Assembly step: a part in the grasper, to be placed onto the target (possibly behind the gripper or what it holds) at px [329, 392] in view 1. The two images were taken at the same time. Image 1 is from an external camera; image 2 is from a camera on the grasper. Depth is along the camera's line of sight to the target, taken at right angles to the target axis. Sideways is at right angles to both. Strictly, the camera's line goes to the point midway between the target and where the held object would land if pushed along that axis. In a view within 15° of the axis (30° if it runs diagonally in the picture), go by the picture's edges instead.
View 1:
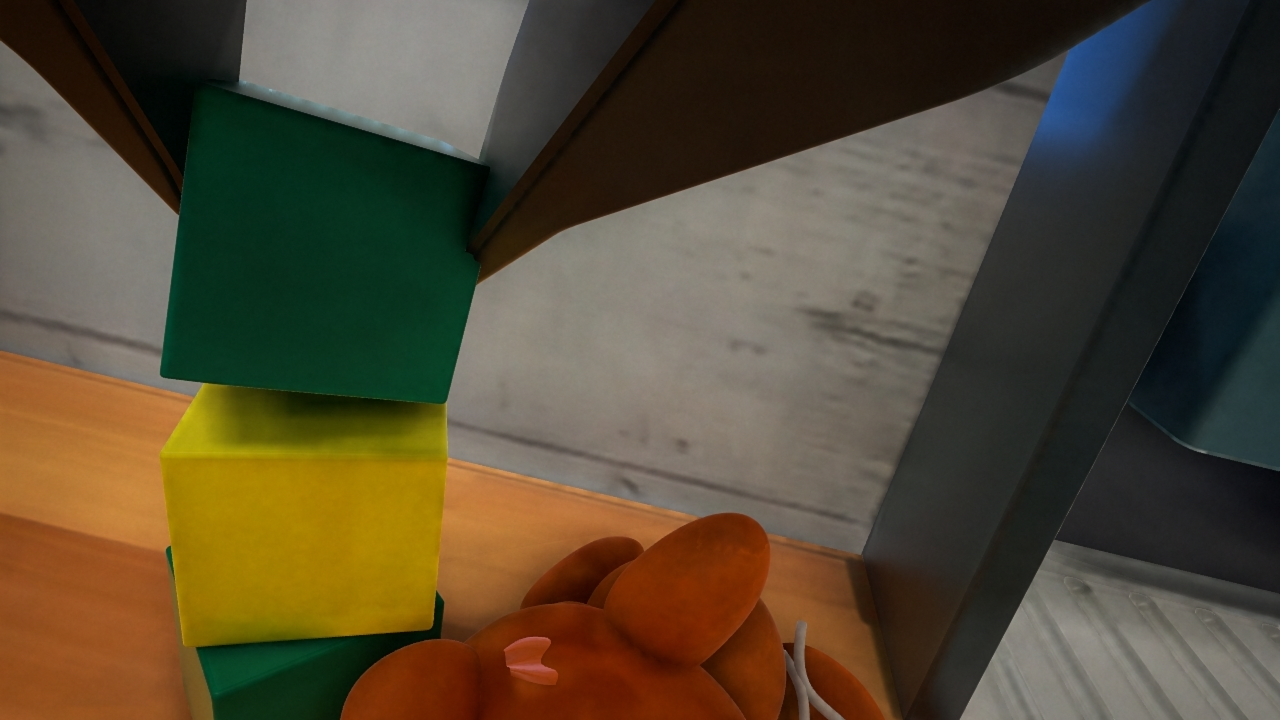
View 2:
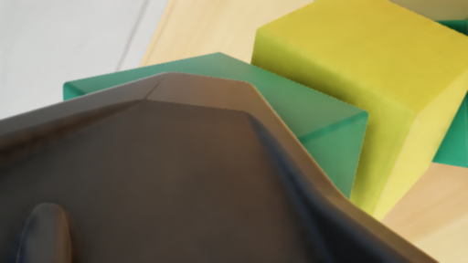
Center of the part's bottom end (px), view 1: x=310, y=347
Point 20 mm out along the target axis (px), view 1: x=329, y=244
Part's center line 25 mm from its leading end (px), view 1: x=346, y=153
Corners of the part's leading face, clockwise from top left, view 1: x=185, y=293, x=405, y=325, x=447, y=407, x=157, y=382
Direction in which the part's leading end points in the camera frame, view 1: [-0.30, 0.92, 0.26]
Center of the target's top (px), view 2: x=307, y=141
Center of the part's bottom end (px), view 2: x=274, y=160
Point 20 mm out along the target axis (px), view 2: x=226, y=203
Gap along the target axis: 5 mm
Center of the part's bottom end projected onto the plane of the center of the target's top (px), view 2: x=293, y=146
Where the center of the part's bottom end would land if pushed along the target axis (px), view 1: x=310, y=383
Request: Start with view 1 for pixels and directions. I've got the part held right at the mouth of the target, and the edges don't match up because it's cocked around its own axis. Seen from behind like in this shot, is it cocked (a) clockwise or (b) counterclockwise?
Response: b
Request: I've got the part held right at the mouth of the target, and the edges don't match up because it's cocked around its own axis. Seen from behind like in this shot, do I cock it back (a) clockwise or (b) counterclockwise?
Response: a
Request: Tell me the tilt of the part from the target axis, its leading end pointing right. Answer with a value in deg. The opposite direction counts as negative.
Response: -9
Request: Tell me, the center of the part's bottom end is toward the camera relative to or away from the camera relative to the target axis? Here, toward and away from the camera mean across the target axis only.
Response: Away
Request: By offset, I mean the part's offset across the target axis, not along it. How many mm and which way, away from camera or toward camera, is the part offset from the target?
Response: 2 mm away from the camera.
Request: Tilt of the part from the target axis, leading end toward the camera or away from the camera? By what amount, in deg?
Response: Toward, 5°
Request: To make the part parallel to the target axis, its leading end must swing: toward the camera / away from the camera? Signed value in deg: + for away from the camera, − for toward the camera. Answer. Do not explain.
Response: 5
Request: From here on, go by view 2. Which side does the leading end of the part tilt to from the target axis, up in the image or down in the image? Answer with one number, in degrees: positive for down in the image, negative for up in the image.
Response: 10
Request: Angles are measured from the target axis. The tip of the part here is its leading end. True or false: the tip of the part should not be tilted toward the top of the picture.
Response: False
